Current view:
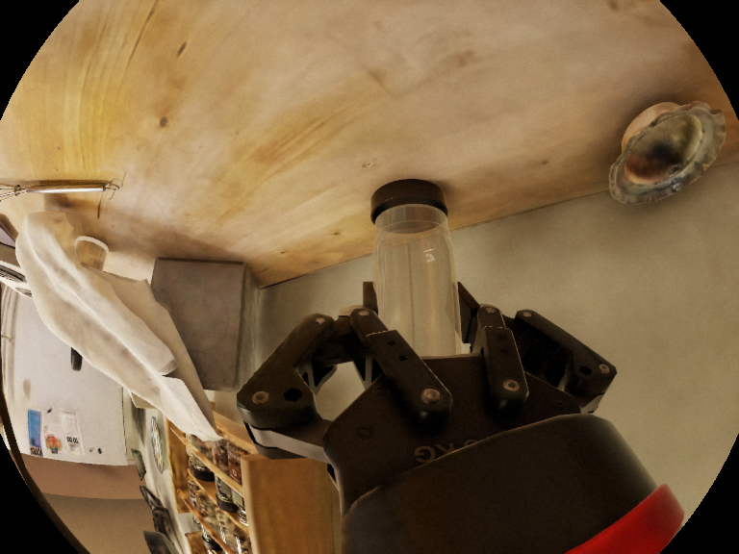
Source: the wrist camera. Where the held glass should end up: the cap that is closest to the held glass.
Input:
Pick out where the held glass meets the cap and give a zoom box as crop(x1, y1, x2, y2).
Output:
crop(230, 130, 500, 400)
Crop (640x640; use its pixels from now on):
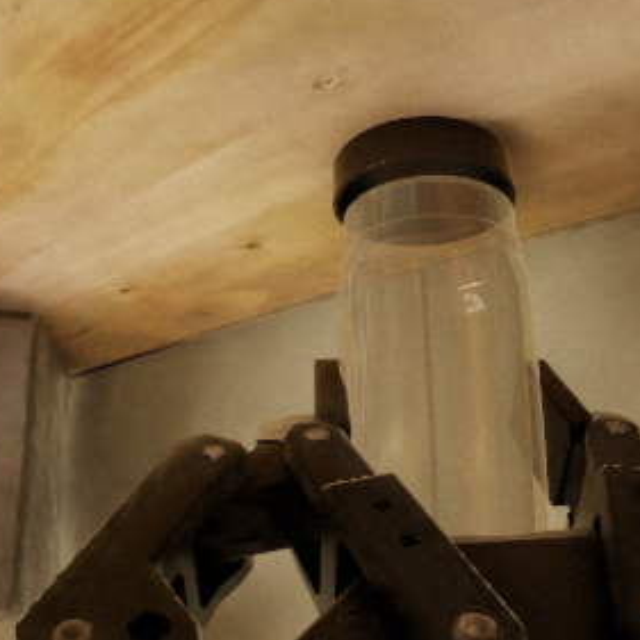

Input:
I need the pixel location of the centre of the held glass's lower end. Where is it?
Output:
(428, 220)

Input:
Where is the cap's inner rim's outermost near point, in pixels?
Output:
(420, 157)

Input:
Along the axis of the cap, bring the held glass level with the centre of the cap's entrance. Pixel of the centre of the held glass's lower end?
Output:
(426, 195)

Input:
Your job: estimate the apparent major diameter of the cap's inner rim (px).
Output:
174

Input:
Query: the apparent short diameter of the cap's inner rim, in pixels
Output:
87

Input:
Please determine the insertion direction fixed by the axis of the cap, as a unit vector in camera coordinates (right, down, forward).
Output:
[-0.02, -0.95, 0.30]

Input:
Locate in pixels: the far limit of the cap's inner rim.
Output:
(428, 244)

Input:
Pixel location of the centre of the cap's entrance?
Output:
(425, 206)

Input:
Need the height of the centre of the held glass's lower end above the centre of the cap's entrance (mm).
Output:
7.7

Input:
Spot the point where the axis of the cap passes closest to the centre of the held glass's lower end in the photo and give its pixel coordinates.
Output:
(427, 230)

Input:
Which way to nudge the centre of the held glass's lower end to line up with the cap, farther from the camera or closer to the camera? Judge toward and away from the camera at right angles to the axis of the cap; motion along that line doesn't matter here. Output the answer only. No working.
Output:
Farther

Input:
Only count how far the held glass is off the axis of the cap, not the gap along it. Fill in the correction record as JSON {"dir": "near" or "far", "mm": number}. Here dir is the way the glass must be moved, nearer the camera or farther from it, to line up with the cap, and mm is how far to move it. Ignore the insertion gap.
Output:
{"dir": "far", "mm": 6.1}
